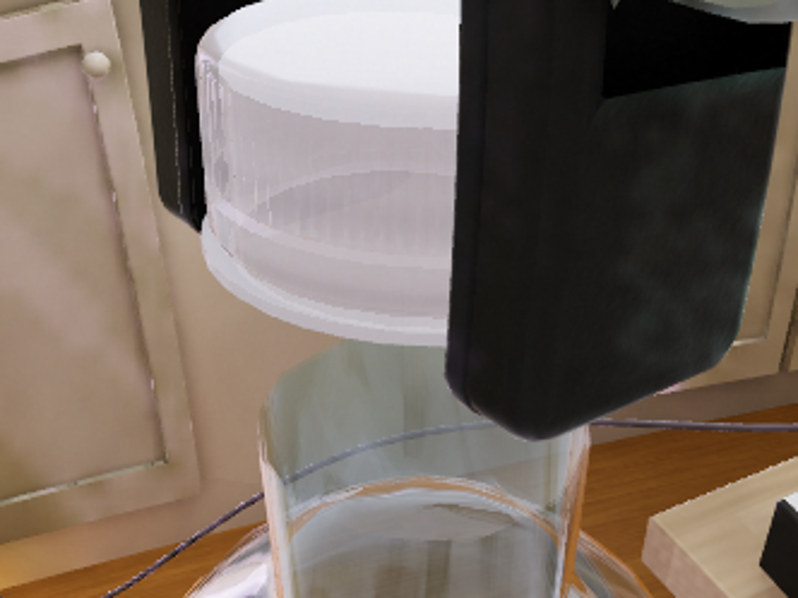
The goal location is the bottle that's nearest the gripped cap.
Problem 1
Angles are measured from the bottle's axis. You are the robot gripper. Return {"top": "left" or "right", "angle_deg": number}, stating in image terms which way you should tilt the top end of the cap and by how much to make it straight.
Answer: {"top": "left", "angle_deg": 3}
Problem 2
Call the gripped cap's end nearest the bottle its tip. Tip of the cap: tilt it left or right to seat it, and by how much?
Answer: Right by 3°
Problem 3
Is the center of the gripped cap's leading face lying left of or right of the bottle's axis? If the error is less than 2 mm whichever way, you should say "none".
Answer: none
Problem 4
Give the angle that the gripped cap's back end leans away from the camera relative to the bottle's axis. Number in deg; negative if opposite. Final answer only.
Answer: 5
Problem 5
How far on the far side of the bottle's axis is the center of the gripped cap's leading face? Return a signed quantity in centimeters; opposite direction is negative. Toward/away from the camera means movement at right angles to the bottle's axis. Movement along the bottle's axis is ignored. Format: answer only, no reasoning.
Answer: 0.35
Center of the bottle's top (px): (422, 422)
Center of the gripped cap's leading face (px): (410, 239)
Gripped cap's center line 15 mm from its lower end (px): (409, 32)
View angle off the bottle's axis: 50°
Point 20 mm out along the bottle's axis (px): (412, 182)
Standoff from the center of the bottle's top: 1.35 cm
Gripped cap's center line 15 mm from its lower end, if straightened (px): (396, 38)
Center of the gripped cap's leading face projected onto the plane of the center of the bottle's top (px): (416, 393)
